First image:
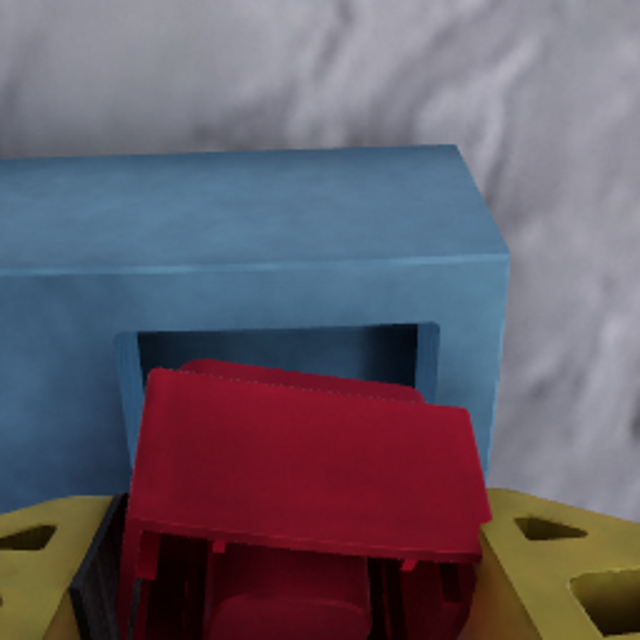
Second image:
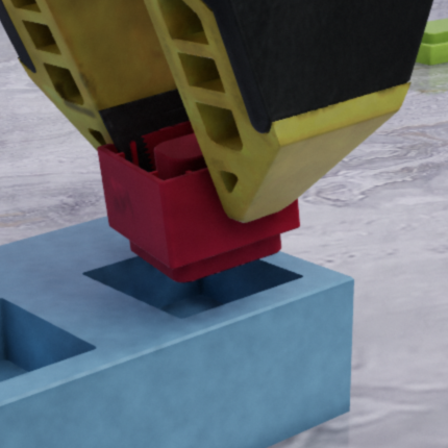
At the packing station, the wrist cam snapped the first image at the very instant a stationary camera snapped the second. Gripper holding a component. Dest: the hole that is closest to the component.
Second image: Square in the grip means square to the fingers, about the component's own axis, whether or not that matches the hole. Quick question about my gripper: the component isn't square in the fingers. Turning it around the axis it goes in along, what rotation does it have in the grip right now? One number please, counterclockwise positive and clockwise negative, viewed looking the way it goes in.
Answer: -11°

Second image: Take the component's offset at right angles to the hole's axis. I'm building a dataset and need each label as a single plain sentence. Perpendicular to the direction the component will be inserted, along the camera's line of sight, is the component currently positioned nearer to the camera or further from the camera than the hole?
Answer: It is positioned further from the camera.

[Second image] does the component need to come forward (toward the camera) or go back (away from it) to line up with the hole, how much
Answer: forward, 2.2 mm

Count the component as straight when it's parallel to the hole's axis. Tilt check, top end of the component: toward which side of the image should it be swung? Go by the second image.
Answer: Right

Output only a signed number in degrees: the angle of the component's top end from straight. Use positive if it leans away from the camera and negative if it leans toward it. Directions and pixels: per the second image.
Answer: -4

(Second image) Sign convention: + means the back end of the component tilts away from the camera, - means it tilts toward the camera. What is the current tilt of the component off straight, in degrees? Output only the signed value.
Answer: -4

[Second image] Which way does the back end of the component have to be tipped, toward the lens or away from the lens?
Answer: Away from the lens

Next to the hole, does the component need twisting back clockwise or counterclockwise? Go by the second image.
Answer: counterclockwise

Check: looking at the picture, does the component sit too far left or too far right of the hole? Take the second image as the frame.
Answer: Too far right
